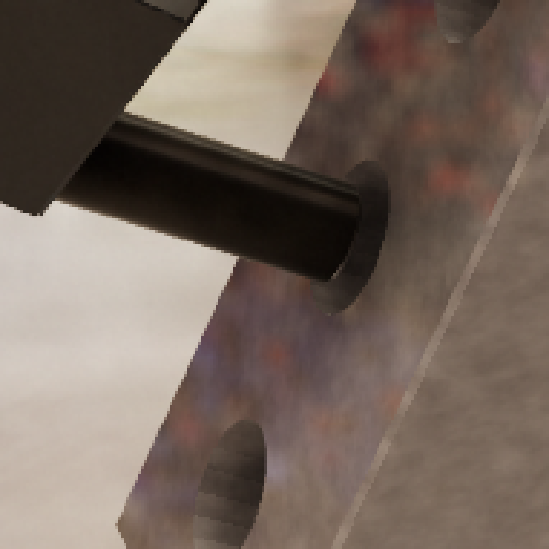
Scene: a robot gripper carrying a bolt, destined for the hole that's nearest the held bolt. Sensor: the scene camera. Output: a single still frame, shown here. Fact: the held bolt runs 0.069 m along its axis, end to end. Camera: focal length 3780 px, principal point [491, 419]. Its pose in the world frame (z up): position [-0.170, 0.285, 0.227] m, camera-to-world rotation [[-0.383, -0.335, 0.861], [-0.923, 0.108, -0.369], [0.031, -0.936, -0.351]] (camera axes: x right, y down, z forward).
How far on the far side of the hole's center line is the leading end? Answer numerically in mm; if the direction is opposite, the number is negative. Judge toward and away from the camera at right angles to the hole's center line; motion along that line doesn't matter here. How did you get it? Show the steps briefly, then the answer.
Leading end at [341, 234], hole at [349, 237]
Gap along the axis ≈ 0.8 mm
Pushed straight in, it lands at [349, 236]
Its miss has a component of 0.4 px away from the camera
Scale that way ≈ 5.22 px/mm
Offset = 0.4 / 5.22 = 0.1 mm
Answer: 0.1
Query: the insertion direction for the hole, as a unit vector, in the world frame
[0.00, -0.93, -0.36]
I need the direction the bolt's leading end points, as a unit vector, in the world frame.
[-0.07, -0.93, -0.36]
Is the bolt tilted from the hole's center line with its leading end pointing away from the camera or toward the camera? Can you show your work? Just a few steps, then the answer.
If it were straight, the bolt would be seen about 65° from end-on
It's seen about 69° from end-on
Its back end leans 69 - 65 = 4° away from the camera, so its leading end points toward the camera
Answer: toward
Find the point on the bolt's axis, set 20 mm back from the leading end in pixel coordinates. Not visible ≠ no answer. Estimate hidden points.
[117, 164]
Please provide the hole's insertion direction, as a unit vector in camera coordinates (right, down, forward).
[0.85, 0.24, 0.47]
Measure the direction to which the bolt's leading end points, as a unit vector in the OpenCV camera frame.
[0.88, 0.26, 0.41]
